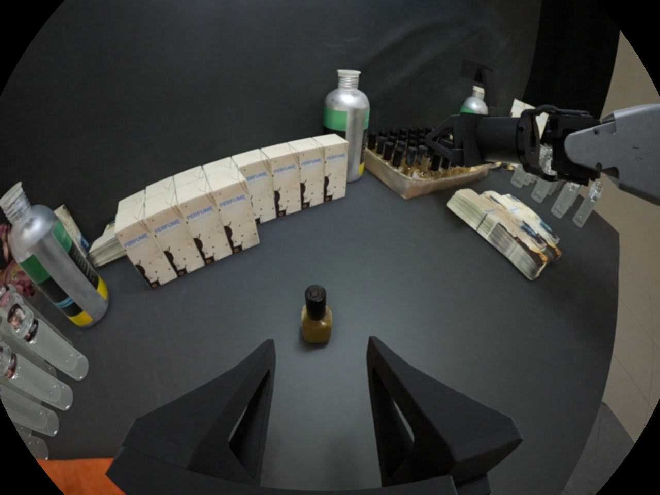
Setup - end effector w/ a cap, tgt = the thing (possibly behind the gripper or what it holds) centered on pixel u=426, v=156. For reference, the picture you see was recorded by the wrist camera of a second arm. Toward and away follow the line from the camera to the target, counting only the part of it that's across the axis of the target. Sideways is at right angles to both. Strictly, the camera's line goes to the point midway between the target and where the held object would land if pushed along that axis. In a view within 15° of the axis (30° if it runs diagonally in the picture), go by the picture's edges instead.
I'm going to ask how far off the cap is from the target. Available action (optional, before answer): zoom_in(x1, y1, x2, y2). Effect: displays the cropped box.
zoom_in(370, 100, 470, 200)
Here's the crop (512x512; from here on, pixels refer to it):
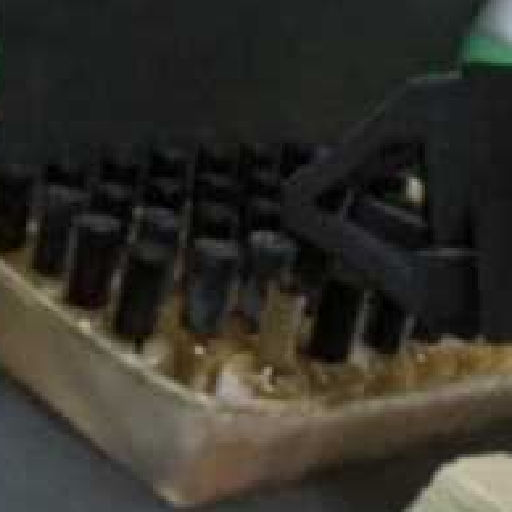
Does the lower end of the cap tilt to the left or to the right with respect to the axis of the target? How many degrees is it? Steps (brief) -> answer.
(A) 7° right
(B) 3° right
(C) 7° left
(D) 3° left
Lower end at (306, 239)
10 mm back along its center line: (316, 211)
If it were straight, that would be at (313, 209)
The difference has a component of 3.8 px to the right
At about 3.29 px/mm, that's 3.8 / 3.29 = 1.2 mm
Its tail end leans asin(1.2 / 10) = 7° that way, so its lower end points to the left
Final answer: C
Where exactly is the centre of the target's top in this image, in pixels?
(287, 289)
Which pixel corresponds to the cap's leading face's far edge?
(308, 229)
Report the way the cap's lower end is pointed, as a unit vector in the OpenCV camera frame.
[-0.10, 0.60, 0.79]
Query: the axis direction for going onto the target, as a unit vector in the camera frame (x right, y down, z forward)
[-0.03, 0.70, 0.71]
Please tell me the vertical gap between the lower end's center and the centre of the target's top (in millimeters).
18.9
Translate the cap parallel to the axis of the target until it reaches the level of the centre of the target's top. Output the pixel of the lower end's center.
(293, 293)
